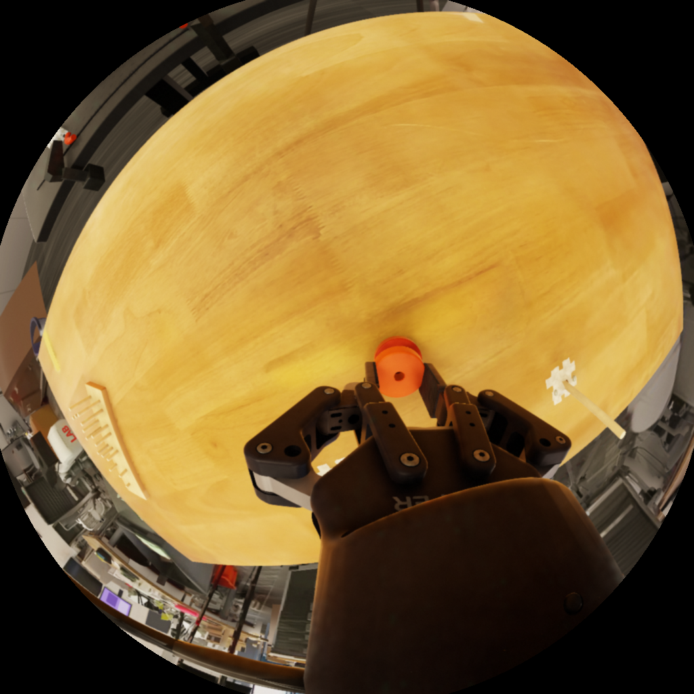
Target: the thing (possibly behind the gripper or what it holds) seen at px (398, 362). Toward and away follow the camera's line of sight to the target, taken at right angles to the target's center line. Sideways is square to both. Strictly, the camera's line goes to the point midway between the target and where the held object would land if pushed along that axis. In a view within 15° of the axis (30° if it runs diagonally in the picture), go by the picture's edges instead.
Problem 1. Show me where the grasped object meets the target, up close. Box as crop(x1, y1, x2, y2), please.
crop(360, 320, 470, 430)
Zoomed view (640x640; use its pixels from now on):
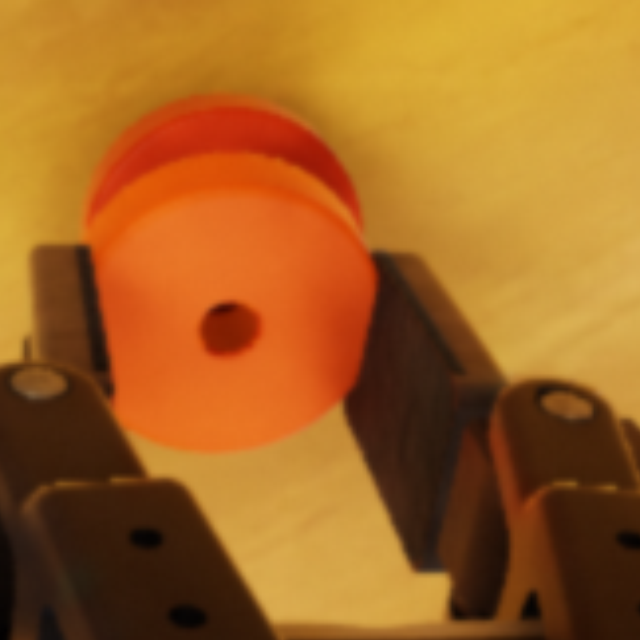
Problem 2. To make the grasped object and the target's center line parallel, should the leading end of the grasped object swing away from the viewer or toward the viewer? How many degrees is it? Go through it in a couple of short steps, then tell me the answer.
Leading end at (218, 287)
10 mm back along its center line: (229, 330)
If it were straight, that would be at (231, 318)
The difference has a component of 11.3 px away from the viewer
At about 7.94 px/mm, that's 11.3 / 7.94 = 1.4 mm
Its back end leans asin(1.4 / 10) = 8° that way, so its leading end points toward the viewer
So: Away, 8 degrees
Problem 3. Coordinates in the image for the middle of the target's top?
(226, 247)
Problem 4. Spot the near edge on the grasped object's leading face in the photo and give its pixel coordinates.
(162, 162)
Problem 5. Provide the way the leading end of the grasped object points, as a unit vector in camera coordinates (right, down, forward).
[0.05, -0.42, 0.91]
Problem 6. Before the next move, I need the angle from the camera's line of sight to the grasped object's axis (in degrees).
31 degrees
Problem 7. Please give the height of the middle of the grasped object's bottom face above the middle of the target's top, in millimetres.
11.0 mm
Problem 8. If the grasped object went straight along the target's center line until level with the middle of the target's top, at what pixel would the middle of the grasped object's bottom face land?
(206, 256)
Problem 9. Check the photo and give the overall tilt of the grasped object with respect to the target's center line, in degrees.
9 degrees
